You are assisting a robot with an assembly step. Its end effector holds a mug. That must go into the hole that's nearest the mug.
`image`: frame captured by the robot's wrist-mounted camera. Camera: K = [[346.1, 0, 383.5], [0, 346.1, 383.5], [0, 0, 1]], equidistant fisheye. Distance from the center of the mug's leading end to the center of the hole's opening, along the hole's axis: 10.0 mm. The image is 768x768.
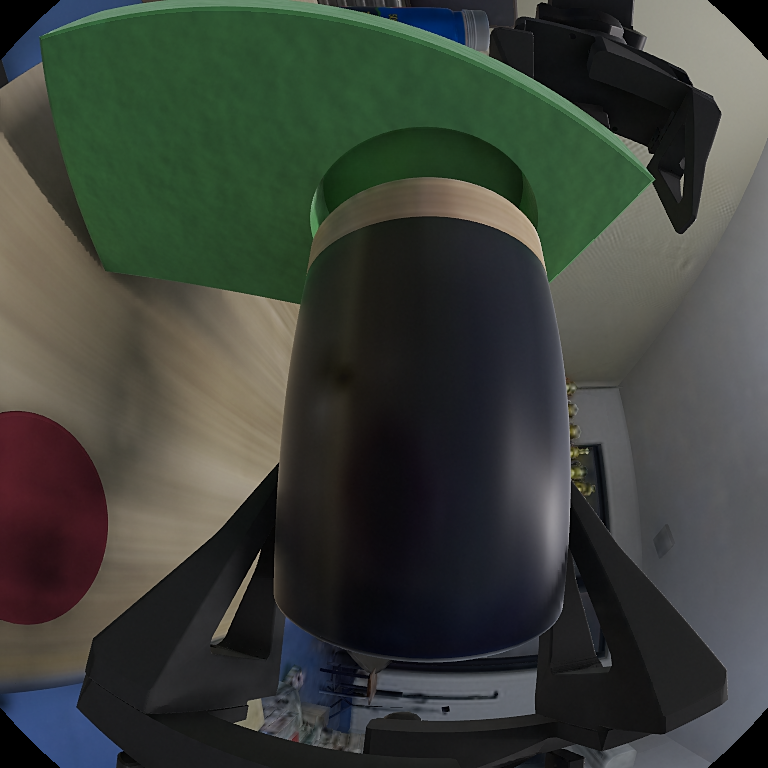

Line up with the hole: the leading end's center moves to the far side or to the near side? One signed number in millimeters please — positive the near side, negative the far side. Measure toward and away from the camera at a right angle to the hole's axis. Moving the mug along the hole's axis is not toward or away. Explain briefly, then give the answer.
Leading end at (425, 260), hole at (424, 233)
Gap along the axis ≈ 10.0 mm
Pushed straight in, it lands at (425, 241)
Its miss has a component of 7.5 px to the far side
Scale that way ≈ 2.11 px/mm
Offset = 7.5 / 2.11 = 3.6 mm
So: 3.6
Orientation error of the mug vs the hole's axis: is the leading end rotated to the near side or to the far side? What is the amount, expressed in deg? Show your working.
If it were straight, the mug would be seen about 44° from end-on
It's seen about 54° from end-on
Its tail end leans 54 - 44 = 10° to the far side, so its leading end points to the near side
So: Near side, 10 deg
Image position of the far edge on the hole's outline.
(425, 305)
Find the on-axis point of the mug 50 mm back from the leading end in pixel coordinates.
(425, 405)
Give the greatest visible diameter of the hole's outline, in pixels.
227 px
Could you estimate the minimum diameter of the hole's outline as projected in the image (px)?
177 px
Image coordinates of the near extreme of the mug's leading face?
(423, 173)
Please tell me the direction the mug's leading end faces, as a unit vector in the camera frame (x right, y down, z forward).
[0.05, -0.96, 0.27]
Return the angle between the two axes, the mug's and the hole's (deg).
10 deg
